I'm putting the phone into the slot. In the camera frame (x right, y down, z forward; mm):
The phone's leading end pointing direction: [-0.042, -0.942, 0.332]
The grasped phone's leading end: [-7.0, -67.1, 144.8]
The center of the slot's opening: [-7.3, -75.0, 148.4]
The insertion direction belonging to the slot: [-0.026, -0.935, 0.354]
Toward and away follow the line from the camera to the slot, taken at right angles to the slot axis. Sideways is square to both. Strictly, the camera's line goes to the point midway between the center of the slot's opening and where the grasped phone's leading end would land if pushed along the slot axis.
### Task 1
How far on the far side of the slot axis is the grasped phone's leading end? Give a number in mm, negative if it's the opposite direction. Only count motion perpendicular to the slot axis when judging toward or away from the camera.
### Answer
-0.6

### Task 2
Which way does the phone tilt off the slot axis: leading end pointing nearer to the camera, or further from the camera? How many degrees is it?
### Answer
Nearer, 1 degree

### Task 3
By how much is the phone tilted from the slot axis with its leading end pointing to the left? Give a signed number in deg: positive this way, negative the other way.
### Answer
1
